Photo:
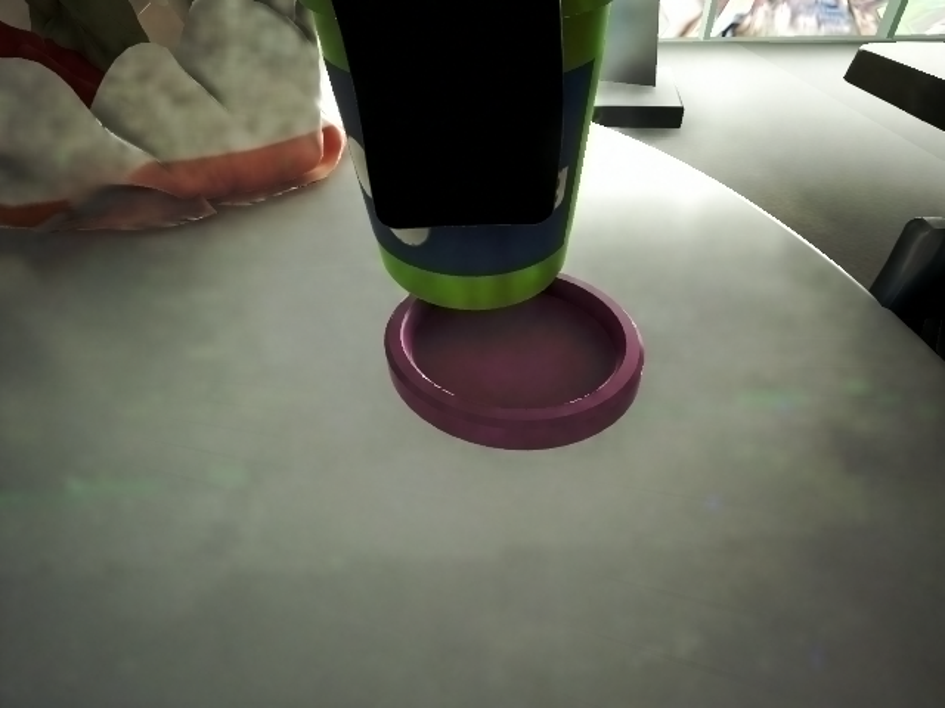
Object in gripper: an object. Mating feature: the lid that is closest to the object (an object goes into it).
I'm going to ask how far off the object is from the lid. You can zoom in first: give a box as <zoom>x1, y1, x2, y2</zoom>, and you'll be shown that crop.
<zoom>310, 40, 820, 550</zoom>
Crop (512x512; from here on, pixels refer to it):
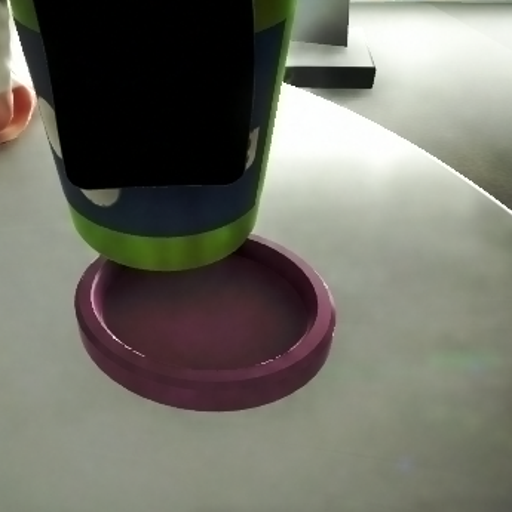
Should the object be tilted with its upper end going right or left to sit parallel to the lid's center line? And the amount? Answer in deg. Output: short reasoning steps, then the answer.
Leading end at (163, 212)
10 mm back along its center line: (162, 165)
If it were straight, that would be at (162, 163)
The difference has a component of 0.4 px left
At about 5.44 px/mm, that's 0.4 / 5.44 = 0.1 mm
Its upper end leans asin(0.1 / 10) = 1° that way, so its leading end points right
=> right, 1 degree
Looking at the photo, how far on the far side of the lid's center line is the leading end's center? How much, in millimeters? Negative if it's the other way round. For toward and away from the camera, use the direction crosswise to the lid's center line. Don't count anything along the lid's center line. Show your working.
Leading end at (163, 212), lid at (202, 288)
Gap along the axis ≈ 9.6 mm
Pushed straight in, it lands at (164, 253)
Its miss has a component of 34.7 px away from the camera
Scale that way ≈ 2.81 px/mm
Offset = 34.7 / 2.81 = 12.3 mm
=> 12.3
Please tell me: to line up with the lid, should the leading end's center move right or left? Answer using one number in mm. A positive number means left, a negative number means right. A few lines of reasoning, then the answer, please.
Leading end at (163, 212), lid at (202, 288)
Gap along the axis ≈ 9.6 mm
Pushed straight in, it lands at (164, 253)
Its miss has a component of 38.8 px left
Scale that way ≈ 5.05 px/mm
Offset = 38.8 / 5.05 = 7.7 mm
=> -7.7
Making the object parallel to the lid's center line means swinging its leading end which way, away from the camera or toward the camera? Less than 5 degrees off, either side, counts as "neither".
toward
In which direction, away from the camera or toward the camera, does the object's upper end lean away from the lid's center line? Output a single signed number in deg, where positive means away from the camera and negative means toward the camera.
-6
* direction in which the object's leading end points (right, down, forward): [0.03, 0.71, 0.70]
